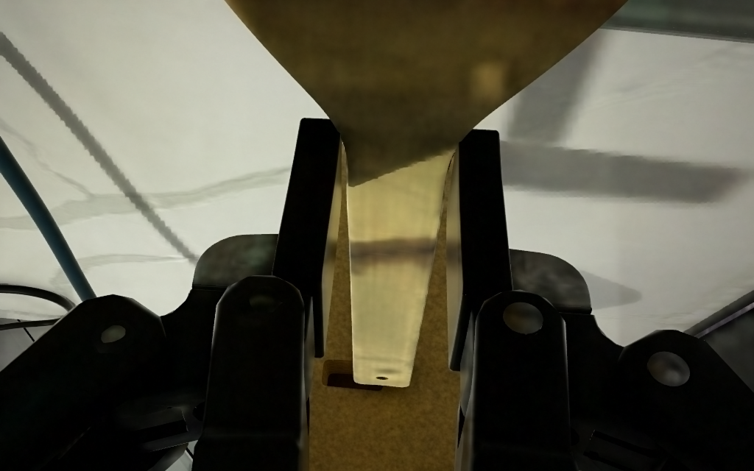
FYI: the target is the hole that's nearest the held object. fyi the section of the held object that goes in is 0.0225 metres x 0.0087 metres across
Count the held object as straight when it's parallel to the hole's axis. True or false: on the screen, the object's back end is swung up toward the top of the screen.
True

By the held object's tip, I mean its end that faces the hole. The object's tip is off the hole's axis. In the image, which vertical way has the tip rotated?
Down

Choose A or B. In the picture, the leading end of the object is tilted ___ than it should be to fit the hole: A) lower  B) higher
A

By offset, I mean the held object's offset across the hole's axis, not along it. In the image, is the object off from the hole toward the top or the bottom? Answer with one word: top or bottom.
bottom

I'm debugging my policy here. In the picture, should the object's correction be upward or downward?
Upward

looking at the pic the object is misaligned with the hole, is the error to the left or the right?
to the right
